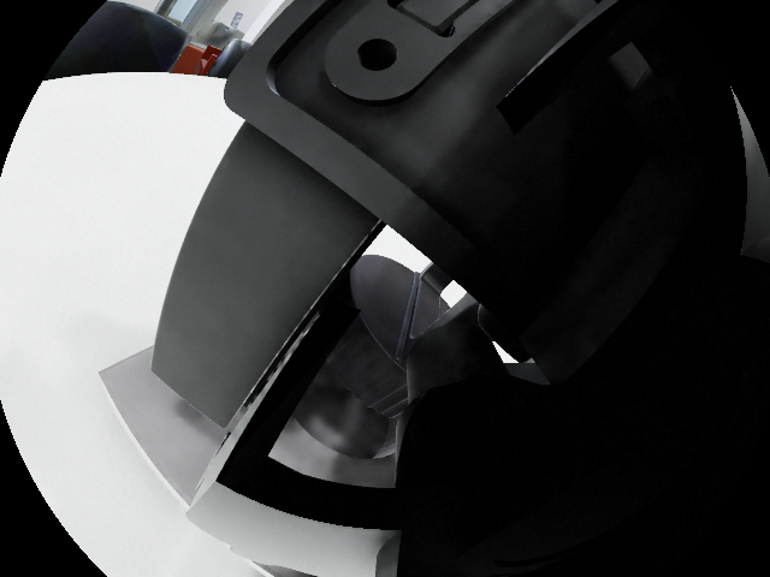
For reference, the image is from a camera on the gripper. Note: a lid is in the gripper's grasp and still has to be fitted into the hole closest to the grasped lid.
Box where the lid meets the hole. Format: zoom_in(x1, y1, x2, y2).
zoom_in(160, 200, 490, 530)
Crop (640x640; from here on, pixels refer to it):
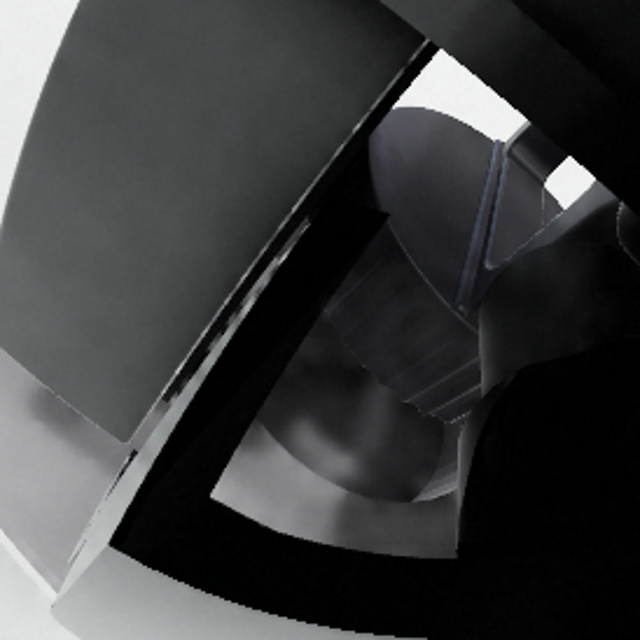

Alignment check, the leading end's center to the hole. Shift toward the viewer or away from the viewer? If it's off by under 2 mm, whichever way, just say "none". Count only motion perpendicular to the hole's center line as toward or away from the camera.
toward

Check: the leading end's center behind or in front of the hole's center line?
behind

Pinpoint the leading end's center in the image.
(440,287)

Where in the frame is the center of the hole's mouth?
(376,340)

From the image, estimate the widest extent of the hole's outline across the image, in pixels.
331 px

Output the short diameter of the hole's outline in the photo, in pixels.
232 px

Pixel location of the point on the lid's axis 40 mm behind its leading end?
(574,170)

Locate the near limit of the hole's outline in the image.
(263,426)

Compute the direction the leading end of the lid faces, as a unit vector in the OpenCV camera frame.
[-0.62, 0.64, 0.44]

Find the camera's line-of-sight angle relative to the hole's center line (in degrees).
47°

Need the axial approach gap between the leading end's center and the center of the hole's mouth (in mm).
14.8 mm

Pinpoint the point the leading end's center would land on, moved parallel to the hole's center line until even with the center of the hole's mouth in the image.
(400,320)

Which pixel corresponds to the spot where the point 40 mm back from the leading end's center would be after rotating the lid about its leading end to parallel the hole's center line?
(575,172)
